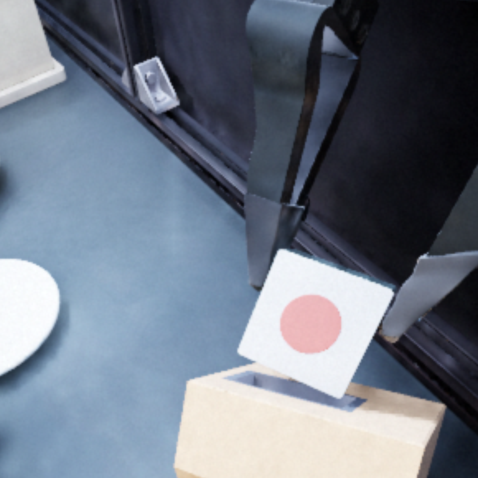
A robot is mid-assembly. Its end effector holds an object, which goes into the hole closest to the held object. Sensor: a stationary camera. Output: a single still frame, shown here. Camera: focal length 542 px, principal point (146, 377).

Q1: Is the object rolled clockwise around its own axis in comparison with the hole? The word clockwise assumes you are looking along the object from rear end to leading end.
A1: no

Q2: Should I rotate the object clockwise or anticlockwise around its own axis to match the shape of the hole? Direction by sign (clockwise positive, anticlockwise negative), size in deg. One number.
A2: 8

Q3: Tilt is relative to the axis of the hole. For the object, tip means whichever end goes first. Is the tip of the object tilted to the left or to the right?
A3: The tip is tilted to the left.

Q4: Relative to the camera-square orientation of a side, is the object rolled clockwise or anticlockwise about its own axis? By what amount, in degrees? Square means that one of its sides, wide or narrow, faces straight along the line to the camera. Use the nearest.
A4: clockwise, 6 degrees

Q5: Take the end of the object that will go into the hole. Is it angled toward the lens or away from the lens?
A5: Away from the lens

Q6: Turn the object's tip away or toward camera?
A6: toward

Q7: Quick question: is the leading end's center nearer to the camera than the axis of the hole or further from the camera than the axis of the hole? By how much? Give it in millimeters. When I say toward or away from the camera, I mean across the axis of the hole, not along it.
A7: Can't tell exactly from this view: probably between 10.0 mm nearer and 2.0 mm further. A closer look or another angle would help.

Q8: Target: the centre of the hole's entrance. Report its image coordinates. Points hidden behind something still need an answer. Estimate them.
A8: (294, 388)

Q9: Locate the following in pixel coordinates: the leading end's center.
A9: (293, 369)

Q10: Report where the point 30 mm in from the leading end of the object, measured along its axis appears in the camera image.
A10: (331, 284)

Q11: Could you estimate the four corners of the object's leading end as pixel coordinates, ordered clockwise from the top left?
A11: (236, 353), (252, 343), (348, 385), (341, 400)

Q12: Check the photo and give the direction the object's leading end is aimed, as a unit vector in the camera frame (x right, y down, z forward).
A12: [-0.30, 0.88, 0.36]

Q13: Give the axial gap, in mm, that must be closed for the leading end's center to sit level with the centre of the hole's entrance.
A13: 6.3 mm

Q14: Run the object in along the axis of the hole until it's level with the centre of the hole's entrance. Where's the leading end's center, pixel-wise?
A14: (289, 387)

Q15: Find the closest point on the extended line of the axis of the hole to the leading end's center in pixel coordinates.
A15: (297, 370)
